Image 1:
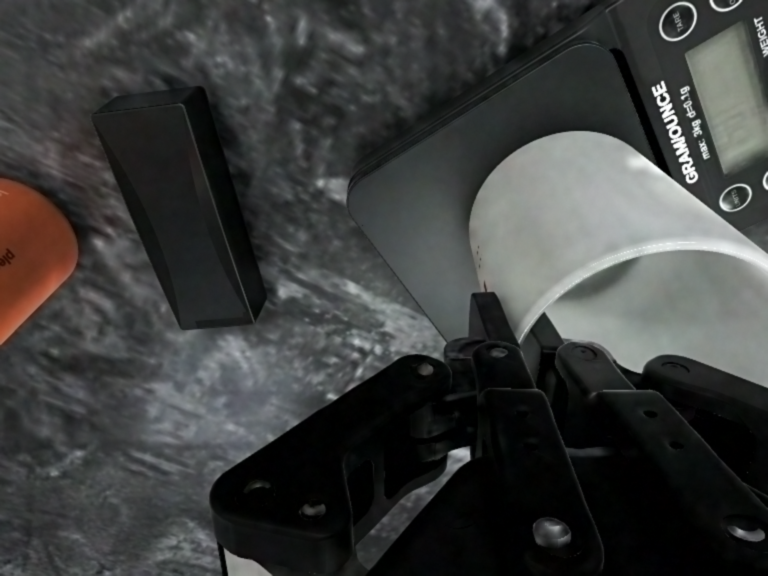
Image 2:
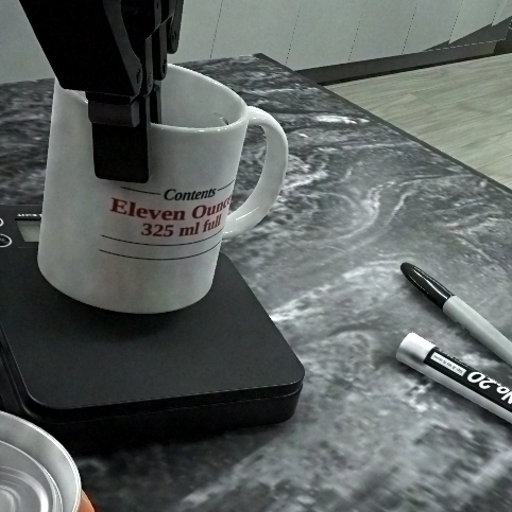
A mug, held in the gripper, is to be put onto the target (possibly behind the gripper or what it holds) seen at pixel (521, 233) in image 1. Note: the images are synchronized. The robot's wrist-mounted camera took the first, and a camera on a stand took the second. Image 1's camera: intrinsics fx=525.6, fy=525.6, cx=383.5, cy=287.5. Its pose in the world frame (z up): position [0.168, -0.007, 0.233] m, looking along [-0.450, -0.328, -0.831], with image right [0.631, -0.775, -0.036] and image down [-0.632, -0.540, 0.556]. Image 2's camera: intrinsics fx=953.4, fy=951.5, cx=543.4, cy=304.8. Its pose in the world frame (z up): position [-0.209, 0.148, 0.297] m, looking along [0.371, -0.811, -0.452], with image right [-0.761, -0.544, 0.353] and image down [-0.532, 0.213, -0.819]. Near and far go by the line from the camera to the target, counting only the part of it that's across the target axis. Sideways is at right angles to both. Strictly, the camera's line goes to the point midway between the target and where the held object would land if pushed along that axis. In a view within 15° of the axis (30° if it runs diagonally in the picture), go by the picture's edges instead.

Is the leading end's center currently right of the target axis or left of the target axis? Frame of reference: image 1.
right
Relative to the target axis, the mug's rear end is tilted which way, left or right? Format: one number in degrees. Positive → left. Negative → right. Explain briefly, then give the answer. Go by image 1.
Leading end at (560, 221)
50 mm back along its center line: (597, 282)
If it were straight, that would be at (594, 285)
The difference has a component of 3.6 px right
At about 3.01 px/mm, that's 3.6 / 3.01 = 1.2 mm
Its rear end leans asin(1.2 / 50) = 1° that way, so its leading end points left
So: -1
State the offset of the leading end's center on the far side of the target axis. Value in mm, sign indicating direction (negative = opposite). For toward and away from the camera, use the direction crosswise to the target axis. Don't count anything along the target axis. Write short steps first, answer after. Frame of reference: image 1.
Image 1: leading end at (560, 221), target at (521, 233)
Image 2: leading end at (127, 270), target at (143, 314)
Let g be the gap along the axis, d the offset away from image 1's camera, and s the offset to the right in image 1
s ≈ 17.4 mm
In image 1 it looks 1.4 mm out along the axis: 0.5 g + 0.86 d - 0.06 s = 1.4
In image 2 it looks 20.2 mm out along the axis: 0.83 g + 0.19 d + 0.53 s = 20.2
Solving: g = 14.5 mm, d = -5.6 mm
So: -5.6
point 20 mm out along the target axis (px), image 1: (529, 254)
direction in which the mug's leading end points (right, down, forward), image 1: [0.02, -0.54, 0.84]
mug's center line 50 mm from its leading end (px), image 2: (142, 180)
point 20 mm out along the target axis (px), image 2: (150, 281)
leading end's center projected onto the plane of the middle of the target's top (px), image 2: (123, 294)
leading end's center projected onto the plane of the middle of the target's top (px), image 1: (552, 207)
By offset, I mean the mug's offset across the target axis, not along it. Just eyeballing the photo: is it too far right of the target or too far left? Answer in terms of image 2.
It's too far left.
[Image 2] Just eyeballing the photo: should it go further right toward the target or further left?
It should go further right.
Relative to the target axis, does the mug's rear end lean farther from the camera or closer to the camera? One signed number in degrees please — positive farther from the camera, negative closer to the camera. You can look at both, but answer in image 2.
+1
